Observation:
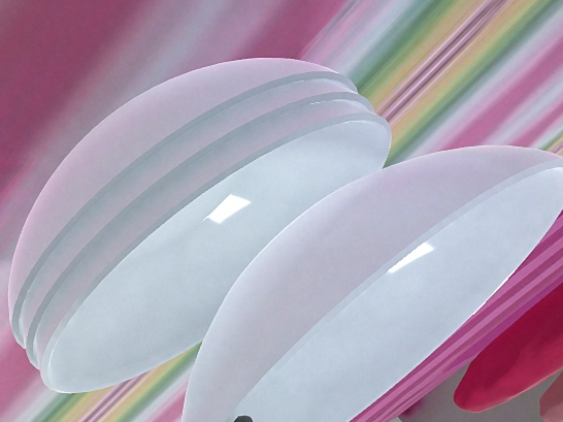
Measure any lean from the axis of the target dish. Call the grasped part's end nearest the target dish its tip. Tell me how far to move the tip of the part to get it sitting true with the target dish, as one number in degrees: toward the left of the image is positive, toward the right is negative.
-3°
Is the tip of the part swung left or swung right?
It's swung left.
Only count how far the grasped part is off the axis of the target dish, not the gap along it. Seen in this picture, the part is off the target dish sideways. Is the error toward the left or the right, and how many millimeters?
Toward the right, 12.4 mm
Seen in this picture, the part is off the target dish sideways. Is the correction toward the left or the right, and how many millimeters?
Toward the left, 12.4 mm
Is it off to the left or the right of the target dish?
right
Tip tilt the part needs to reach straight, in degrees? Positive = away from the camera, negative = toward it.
-4°
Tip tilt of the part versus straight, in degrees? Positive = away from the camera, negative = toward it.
+4°
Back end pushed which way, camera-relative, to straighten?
Away from the camera.
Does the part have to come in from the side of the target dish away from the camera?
No
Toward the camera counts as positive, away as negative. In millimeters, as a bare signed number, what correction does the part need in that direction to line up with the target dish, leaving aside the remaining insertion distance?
-11.3
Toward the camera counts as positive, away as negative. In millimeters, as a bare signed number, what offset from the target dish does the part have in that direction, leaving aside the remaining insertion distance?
11.3
